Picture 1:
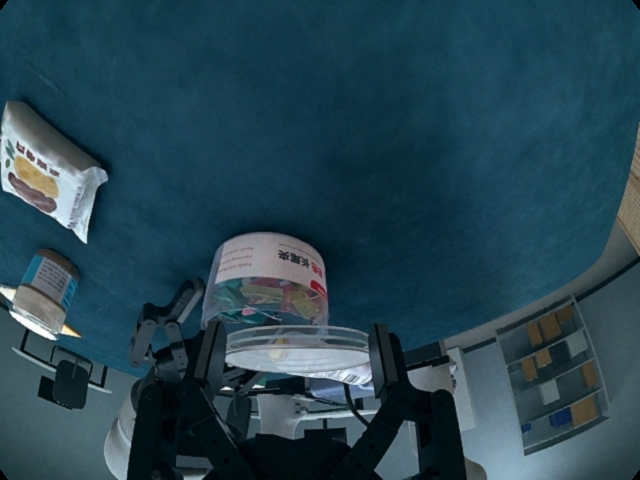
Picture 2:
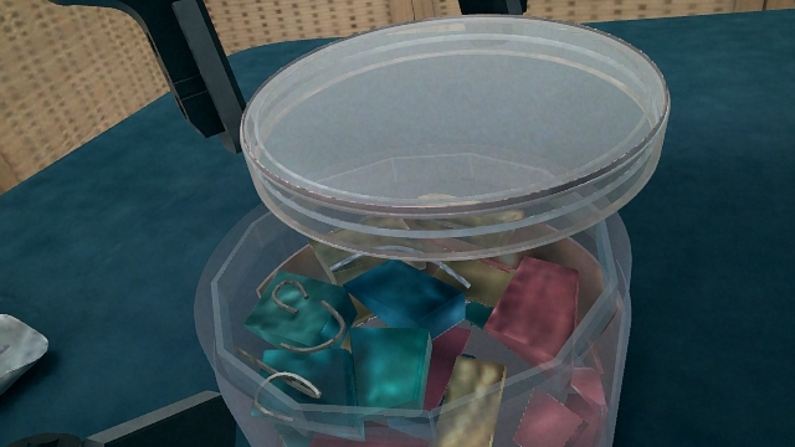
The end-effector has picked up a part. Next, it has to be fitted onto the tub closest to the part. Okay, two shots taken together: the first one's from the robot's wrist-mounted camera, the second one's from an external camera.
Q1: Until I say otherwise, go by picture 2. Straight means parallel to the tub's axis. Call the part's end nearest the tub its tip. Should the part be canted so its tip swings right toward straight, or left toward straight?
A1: Right

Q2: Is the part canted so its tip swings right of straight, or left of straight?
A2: Left

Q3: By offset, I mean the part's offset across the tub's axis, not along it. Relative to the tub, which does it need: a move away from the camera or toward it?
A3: toward

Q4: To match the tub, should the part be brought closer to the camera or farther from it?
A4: Closer

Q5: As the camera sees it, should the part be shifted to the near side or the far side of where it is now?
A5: the near side

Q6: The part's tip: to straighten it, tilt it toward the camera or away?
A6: Toward, by 4°.

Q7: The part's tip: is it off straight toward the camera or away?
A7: Away, by 4°.

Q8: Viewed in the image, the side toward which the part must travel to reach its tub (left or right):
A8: Left

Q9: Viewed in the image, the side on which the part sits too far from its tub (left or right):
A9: Right

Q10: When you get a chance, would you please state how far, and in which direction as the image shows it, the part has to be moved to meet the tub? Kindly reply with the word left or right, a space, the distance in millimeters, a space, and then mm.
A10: left 14.5 mm
